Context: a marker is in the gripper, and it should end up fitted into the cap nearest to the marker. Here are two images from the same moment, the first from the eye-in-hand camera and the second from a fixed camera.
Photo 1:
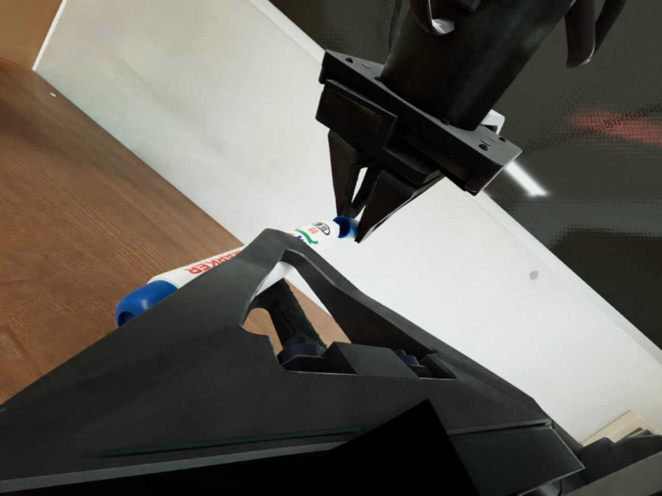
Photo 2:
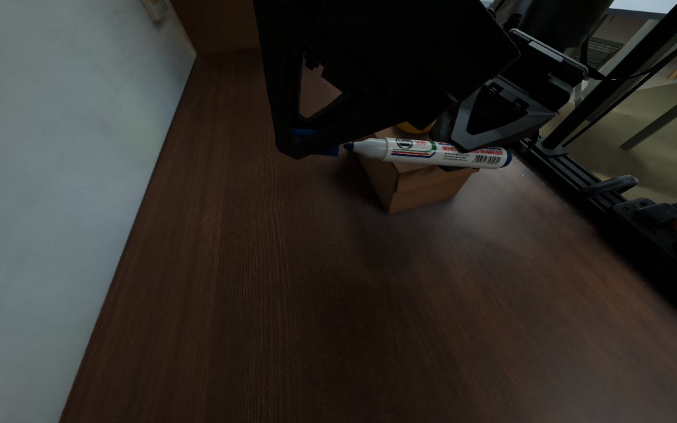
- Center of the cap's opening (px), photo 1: (340, 226)
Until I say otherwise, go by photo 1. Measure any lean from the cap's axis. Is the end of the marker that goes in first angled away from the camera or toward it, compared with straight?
away
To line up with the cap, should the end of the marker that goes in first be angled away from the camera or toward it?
toward
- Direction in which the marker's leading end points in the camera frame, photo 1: [0.34, -0.23, 0.91]
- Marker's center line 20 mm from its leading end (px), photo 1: (327, 231)
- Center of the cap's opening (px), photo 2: (338, 144)
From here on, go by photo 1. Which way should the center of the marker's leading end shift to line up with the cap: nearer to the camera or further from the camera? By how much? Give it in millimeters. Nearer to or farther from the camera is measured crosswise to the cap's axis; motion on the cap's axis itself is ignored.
1 mm nearer
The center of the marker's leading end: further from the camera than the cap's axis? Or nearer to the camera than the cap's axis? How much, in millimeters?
1 mm further
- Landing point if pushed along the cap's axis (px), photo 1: (339, 226)
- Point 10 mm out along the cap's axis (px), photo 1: (335, 226)
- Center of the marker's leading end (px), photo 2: (343, 146)
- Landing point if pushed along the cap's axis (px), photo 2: (338, 145)
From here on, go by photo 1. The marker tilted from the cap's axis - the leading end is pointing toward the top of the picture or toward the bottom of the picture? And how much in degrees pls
11.6 deg up
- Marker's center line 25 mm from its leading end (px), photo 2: (379, 148)
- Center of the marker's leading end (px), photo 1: (338, 226)
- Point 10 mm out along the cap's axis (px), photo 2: (354, 146)
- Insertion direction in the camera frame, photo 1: [0.39, -0.02, 0.92]
